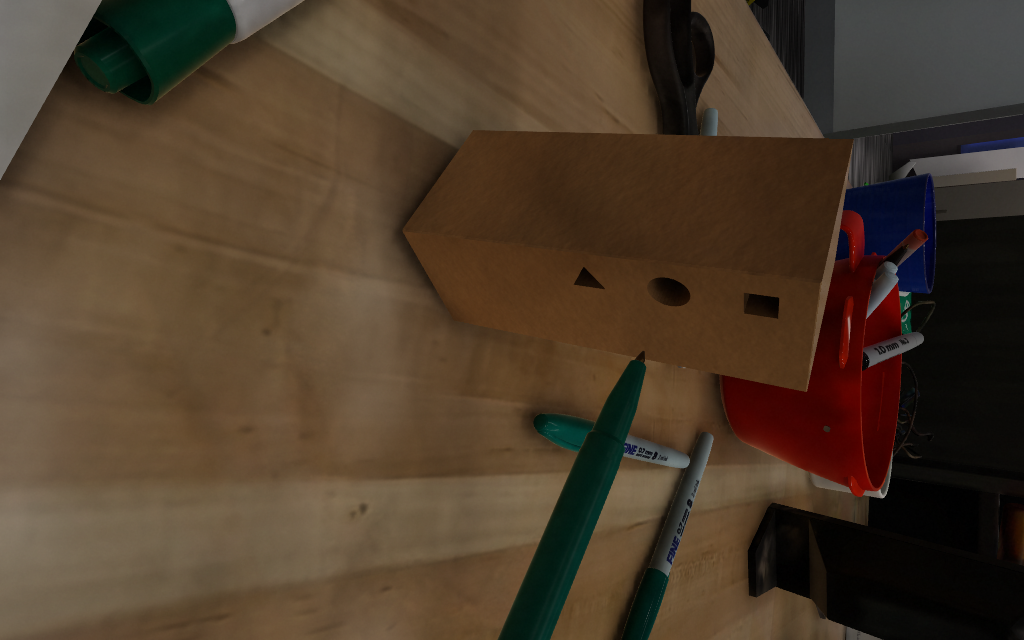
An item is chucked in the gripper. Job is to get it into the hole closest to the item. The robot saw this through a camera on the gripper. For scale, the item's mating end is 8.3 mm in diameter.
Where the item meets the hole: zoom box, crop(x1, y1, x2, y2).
crop(500, 220, 800, 520)
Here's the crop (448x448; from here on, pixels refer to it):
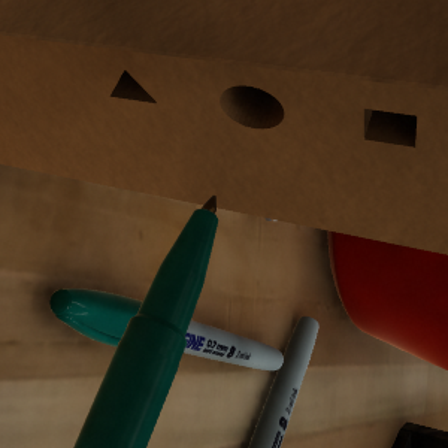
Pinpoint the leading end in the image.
(214, 196)
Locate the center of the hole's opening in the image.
(251, 107)
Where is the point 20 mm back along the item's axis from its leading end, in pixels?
(162, 321)
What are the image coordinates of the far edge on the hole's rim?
(244, 125)
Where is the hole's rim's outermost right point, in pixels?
(283, 119)
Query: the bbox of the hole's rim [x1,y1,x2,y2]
[219, 85, 284, 128]
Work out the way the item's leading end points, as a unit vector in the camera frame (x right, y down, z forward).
[0.43, -0.82, 0.38]
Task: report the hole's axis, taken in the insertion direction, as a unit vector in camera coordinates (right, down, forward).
[0.41, -0.77, 0.48]
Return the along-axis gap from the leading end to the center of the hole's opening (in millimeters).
19
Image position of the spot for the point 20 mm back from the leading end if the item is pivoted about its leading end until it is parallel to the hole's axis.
(167, 317)
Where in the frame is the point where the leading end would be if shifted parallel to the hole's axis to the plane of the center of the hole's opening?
(252, 98)
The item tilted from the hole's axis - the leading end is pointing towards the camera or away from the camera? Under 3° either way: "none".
Towards
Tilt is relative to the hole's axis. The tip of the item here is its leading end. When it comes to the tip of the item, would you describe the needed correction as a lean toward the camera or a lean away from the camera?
Away
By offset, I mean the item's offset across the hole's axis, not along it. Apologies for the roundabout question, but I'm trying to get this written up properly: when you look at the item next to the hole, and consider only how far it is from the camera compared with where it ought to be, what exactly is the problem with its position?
It's too close to the camera
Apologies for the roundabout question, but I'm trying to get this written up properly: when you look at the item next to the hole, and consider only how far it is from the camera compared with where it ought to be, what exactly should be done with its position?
Move it farther from the camera
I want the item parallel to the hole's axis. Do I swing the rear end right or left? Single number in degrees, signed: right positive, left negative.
1
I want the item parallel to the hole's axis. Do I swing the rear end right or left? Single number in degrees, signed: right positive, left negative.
1
